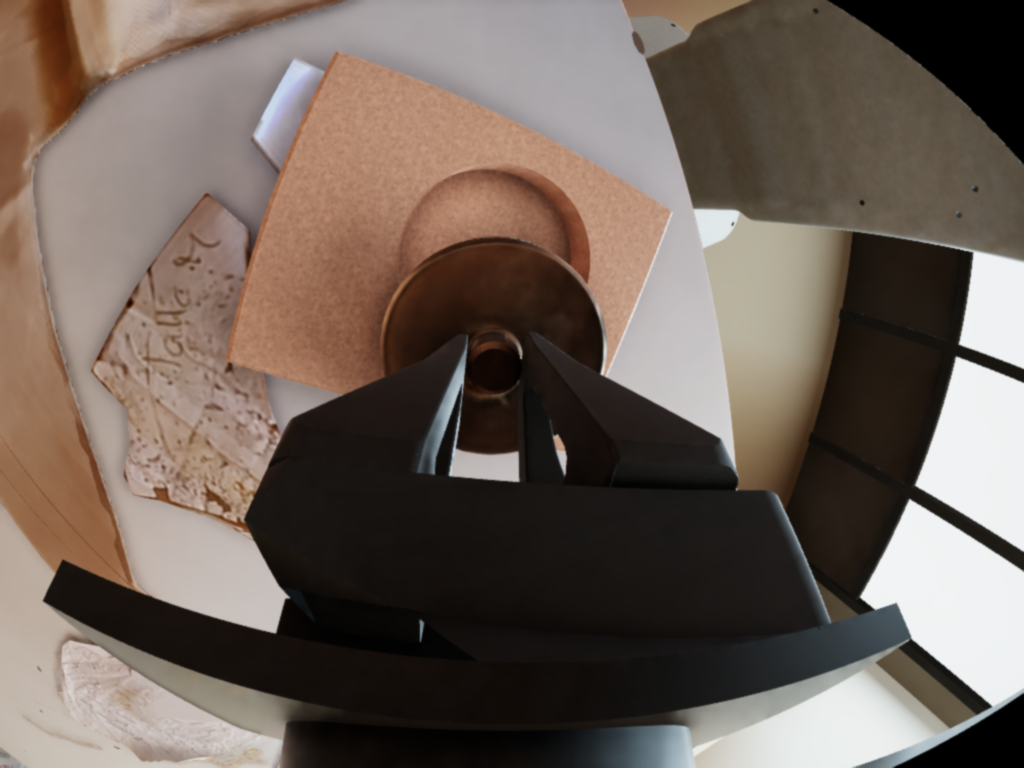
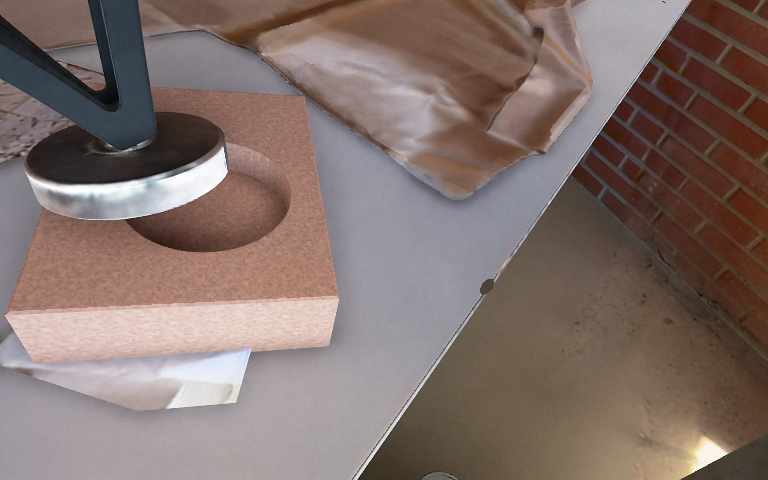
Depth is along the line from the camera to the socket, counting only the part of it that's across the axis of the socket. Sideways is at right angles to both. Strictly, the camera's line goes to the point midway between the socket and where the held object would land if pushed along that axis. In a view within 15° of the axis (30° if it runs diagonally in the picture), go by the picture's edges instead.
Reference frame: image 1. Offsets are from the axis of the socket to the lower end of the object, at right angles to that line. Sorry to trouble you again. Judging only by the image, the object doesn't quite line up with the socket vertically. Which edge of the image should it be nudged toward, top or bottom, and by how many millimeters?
Top, 24.5 mm

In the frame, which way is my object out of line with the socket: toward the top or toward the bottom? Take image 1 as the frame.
bottom

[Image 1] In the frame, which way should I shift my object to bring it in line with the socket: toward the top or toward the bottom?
top

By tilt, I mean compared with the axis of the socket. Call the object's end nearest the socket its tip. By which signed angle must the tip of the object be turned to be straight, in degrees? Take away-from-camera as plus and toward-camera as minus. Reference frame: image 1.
-13.6°

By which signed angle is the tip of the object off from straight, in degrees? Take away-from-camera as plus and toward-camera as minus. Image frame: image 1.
+13.6°

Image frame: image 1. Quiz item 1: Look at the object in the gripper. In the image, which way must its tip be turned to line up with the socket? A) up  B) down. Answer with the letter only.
B

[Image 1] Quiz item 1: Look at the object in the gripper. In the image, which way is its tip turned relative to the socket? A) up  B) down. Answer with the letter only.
A

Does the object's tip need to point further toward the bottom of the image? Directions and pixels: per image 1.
Yes
